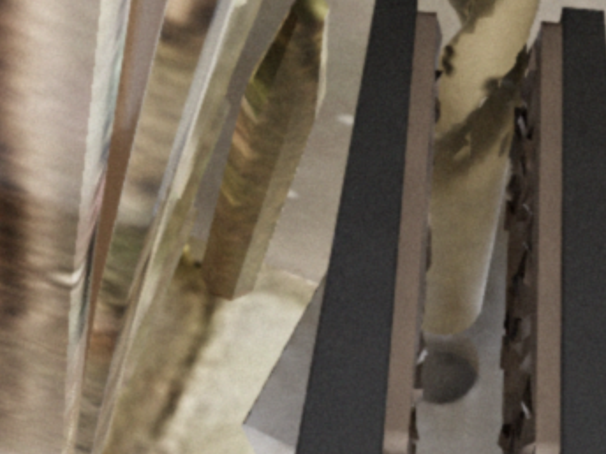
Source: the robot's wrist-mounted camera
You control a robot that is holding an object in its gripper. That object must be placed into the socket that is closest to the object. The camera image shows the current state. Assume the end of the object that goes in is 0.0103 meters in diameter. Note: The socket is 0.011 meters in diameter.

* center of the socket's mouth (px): [439, 364]
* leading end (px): [443, 302]
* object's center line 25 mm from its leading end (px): [456, 208]
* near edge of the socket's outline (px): [442, 404]
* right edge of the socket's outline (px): [479, 360]
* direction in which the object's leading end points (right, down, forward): [-0.04, 0.59, 0.81]
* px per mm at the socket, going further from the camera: 7.1
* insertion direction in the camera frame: [0.06, 0.50, 0.87]
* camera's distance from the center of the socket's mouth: 20.6 cm
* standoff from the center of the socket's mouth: 5.4 mm
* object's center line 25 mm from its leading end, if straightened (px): [436, 229]
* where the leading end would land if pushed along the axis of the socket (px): [444, 316]
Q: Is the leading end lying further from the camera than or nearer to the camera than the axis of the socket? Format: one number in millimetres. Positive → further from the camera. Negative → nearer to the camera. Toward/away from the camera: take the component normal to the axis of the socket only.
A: 6.7
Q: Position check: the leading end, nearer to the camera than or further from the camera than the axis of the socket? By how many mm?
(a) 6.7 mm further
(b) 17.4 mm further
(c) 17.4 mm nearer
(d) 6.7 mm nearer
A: a
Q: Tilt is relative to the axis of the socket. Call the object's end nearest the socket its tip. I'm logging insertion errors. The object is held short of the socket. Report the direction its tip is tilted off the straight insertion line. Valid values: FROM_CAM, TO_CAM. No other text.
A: TO_CAM
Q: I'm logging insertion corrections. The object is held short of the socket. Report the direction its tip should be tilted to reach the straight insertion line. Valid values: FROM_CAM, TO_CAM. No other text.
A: FROM_CAM
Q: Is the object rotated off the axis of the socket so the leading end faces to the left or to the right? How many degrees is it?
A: 6 degrees left
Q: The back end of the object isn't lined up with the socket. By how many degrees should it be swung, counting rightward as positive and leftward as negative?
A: -6°
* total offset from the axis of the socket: 6.9 mm
